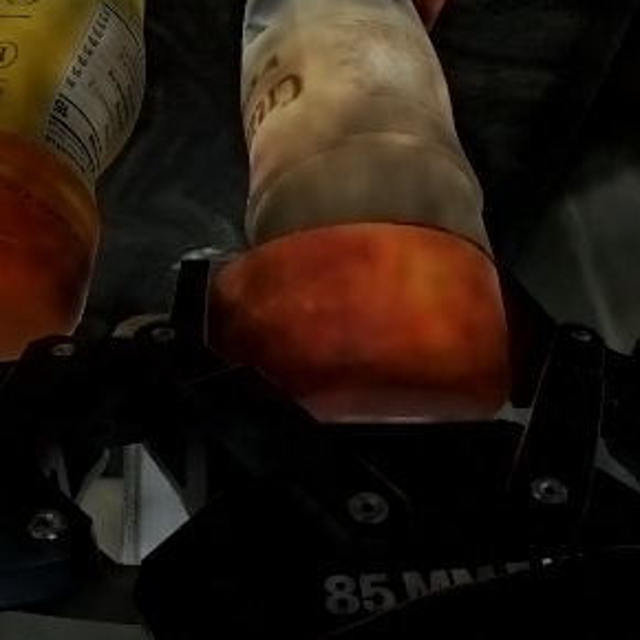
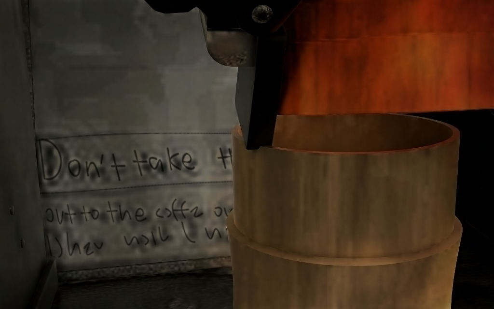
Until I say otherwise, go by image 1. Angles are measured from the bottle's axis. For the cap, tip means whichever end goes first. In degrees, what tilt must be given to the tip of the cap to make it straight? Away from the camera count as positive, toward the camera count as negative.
+7°
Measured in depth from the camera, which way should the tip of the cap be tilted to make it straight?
Away from the camera
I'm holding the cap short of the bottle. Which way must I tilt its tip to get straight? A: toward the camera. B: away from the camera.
B
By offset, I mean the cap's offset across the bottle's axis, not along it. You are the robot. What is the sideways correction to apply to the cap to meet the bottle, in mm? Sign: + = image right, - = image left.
+6.8 mm
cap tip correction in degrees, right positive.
-2
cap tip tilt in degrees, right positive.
2
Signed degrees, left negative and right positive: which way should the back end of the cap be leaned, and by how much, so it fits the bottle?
+2°
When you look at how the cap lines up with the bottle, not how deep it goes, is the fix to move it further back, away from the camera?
Yes
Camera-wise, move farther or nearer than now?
Farther
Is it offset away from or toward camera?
Toward
